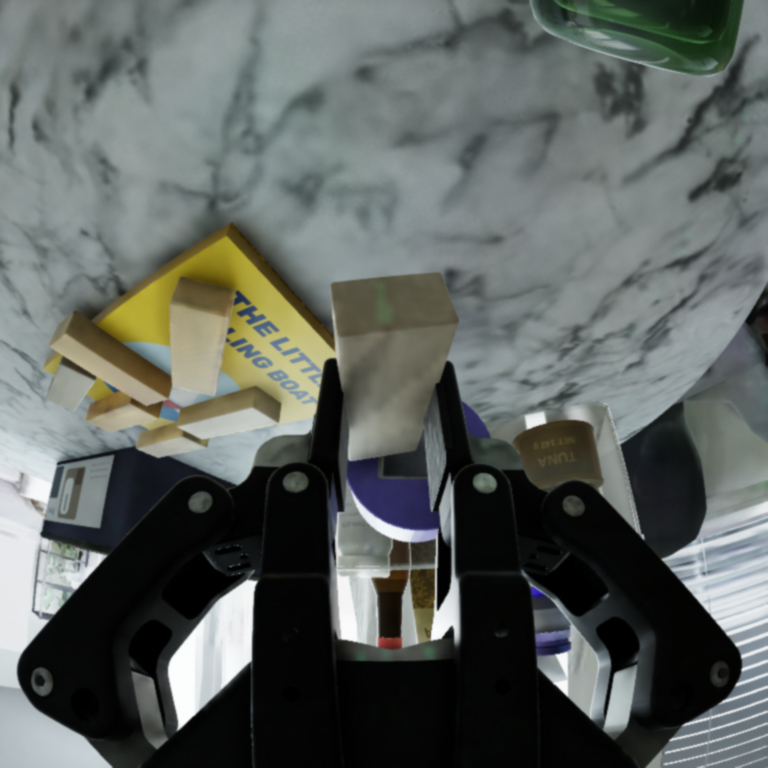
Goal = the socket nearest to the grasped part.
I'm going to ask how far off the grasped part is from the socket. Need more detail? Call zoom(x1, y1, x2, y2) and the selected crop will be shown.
zoom(260, 270, 530, 540)
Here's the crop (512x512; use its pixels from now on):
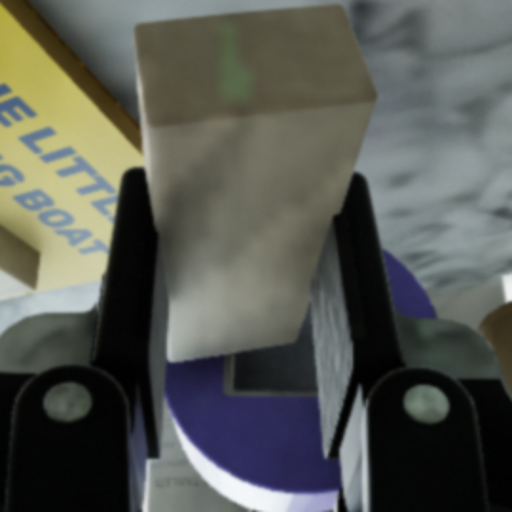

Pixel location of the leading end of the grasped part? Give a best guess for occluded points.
(226, 318)

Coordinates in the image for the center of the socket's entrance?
(303, 349)

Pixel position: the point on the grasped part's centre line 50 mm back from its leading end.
(240, 179)

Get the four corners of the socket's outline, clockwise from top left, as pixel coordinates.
(233, 306), (371, 308), (375, 391), (231, 390)

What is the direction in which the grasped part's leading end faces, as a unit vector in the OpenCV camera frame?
[-0.05, 0.50, 0.87]

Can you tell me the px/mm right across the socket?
5.2

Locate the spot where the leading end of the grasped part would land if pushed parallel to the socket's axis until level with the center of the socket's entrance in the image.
(226, 321)

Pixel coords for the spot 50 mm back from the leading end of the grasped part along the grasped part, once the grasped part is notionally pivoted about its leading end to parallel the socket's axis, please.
(219, 181)

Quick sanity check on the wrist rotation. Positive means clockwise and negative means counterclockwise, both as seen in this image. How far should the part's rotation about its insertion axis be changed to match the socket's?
12.2°

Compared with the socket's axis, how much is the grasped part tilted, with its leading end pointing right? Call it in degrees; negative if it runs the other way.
-3.3

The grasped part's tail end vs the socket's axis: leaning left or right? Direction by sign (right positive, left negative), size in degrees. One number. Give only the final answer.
3.3

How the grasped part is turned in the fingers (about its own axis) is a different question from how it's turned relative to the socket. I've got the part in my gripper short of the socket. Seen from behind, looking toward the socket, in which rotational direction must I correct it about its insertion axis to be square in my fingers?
Clockwise

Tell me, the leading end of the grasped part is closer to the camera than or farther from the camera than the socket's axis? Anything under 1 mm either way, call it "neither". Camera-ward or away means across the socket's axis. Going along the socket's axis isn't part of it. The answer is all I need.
Farther

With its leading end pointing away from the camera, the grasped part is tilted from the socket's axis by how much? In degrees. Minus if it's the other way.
-0.8
